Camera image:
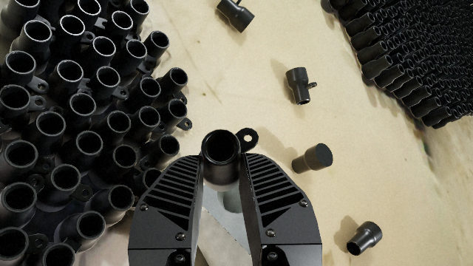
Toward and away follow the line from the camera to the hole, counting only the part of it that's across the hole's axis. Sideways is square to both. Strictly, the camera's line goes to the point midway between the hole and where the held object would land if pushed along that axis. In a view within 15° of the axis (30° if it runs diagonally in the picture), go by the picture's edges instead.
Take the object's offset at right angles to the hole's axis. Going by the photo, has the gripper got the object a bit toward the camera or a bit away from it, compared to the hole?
A bit away from the camera, 5.1 mm.
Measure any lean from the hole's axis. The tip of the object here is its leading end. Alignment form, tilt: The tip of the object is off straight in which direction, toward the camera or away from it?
The tip is off straight by 7° away from the camera.
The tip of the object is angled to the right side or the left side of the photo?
It is angled to the left side.
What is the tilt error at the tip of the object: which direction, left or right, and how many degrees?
Left, 6°
